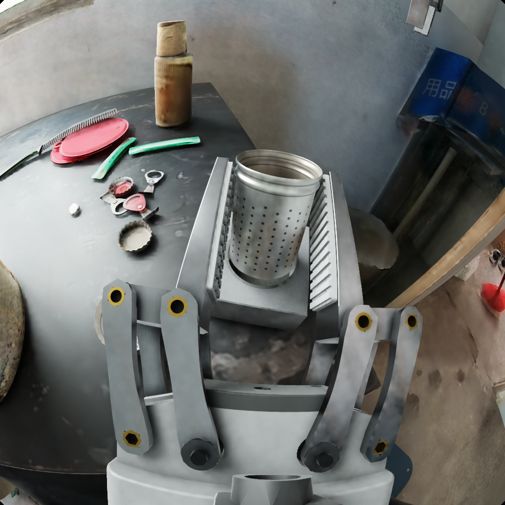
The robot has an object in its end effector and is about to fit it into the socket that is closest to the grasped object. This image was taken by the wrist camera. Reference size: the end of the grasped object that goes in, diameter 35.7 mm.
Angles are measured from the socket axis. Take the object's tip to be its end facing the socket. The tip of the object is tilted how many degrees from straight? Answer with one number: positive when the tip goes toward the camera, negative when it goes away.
+15°
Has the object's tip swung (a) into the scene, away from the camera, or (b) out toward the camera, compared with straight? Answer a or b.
b
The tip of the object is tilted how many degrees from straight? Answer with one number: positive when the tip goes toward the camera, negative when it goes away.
+15°
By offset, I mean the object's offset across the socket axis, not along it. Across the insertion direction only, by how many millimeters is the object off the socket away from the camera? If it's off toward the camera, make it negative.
-7.7 mm
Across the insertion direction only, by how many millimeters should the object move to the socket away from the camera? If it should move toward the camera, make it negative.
+7.7 mm
